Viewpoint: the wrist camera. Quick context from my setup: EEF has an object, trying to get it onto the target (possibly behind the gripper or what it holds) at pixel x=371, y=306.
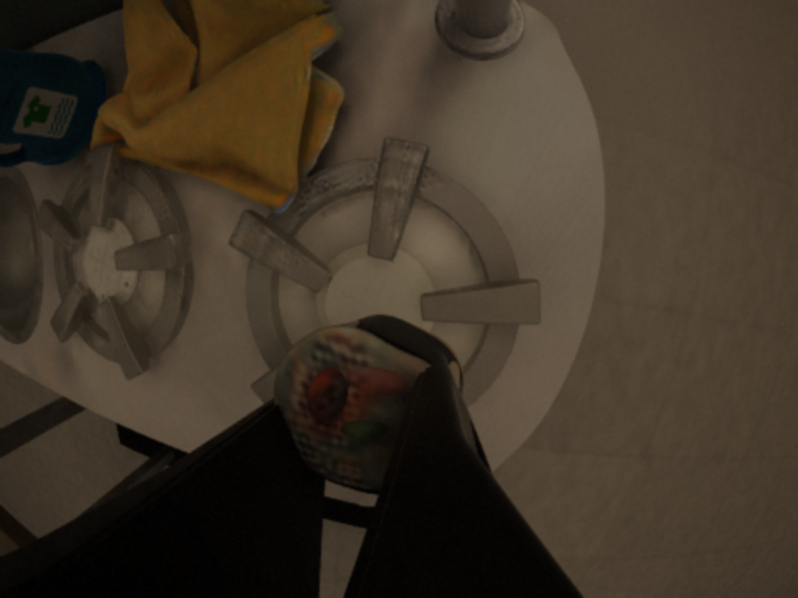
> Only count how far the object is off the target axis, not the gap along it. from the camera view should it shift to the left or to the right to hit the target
to the left
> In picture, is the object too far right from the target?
Yes
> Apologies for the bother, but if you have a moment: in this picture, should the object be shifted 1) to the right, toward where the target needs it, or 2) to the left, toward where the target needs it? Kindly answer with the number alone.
2
